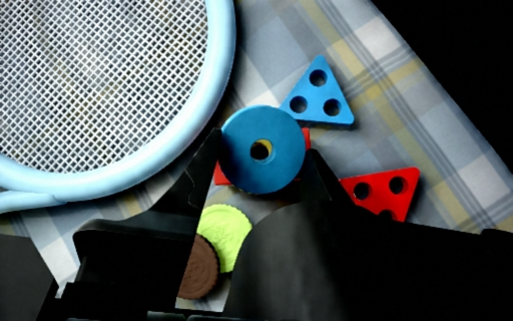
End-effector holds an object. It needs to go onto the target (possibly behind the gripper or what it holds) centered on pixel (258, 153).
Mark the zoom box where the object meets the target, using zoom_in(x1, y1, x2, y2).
zoom_in(210, 90, 360, 240)
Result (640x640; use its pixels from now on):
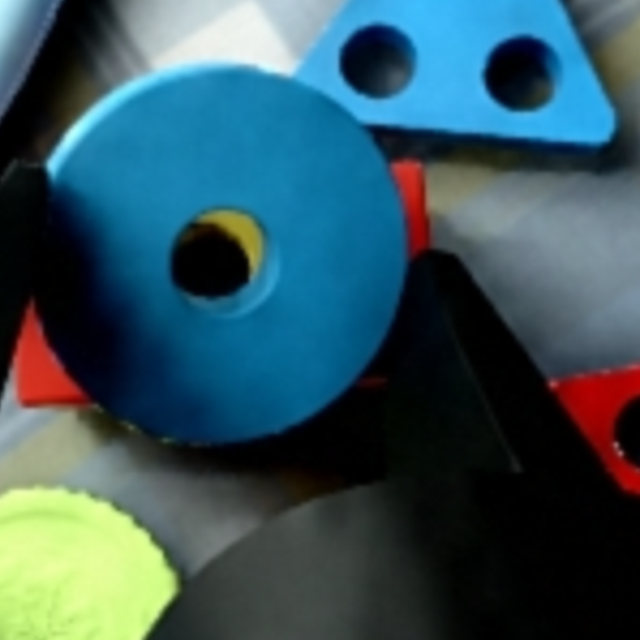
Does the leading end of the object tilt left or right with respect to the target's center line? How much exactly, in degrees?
left, 14.8°
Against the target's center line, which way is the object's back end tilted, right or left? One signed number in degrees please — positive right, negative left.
14.8
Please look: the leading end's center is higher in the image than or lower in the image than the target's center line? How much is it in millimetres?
higher, 1.2 mm
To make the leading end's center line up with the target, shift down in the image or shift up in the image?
down
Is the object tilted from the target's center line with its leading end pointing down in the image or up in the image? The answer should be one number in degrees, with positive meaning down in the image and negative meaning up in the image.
-20.0
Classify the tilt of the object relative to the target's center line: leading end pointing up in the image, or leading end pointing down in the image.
up
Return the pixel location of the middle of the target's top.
(204, 269)
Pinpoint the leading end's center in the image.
(212, 248)
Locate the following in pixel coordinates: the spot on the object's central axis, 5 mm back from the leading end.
(219, 258)
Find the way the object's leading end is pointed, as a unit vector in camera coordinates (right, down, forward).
[-0.16, -0.25, 0.96]
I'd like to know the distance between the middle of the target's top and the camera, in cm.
16.9 cm
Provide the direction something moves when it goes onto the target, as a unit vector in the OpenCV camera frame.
[0.10, 0.10, 0.99]
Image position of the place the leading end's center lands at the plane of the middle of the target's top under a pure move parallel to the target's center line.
(219, 260)
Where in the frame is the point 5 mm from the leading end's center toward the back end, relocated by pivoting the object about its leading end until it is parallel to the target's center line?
(208, 242)
